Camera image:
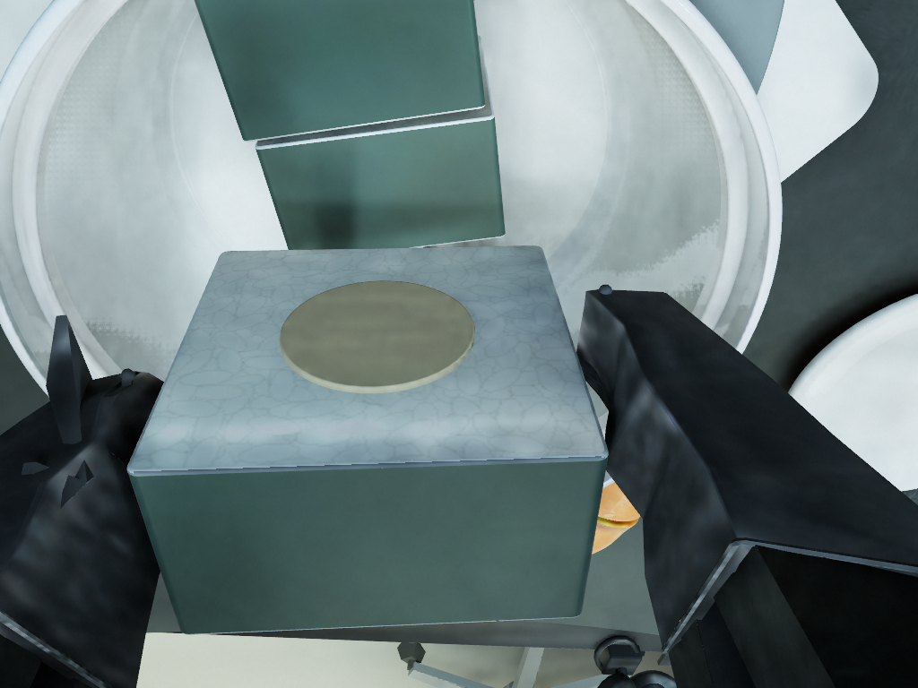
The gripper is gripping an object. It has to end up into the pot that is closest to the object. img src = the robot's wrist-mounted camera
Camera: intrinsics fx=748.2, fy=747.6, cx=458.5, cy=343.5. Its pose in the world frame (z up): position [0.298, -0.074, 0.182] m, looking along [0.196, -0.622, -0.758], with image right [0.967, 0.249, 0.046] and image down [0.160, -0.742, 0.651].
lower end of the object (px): (387, 321)
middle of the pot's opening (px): (394, 314)
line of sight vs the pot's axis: 38°
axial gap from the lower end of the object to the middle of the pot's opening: 18.8 mm
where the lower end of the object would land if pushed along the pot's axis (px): (390, 237)
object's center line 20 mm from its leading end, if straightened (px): (381, 443)
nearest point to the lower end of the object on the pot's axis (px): (391, 400)

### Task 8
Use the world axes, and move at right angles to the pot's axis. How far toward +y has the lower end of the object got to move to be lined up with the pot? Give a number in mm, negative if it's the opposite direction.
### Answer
-13.4

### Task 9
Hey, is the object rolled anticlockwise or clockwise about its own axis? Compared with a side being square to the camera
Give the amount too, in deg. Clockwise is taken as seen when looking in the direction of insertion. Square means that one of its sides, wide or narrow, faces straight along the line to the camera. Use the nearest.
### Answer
4° anticlockwise

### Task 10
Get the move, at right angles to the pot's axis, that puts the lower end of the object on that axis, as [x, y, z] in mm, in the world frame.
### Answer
[3.2, -13.4, 0.0]

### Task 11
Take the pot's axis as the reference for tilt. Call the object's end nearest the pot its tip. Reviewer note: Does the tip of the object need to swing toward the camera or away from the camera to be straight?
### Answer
The tip needs to swing 6° toward the camera.

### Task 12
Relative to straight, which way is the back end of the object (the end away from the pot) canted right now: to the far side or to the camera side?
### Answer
Camera side

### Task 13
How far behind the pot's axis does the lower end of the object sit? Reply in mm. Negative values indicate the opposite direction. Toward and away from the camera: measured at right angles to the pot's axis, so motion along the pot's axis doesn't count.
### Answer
-13.7

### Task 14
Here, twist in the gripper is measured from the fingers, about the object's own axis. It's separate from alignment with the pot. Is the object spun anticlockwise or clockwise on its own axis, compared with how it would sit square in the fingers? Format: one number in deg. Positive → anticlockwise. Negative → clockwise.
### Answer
-4

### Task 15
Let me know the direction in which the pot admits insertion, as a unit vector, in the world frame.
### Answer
[0.00, 0.00, -1.00]

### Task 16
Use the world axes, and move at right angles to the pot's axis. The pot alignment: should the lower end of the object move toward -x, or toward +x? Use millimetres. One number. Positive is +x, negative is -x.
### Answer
3.2
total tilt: 6°
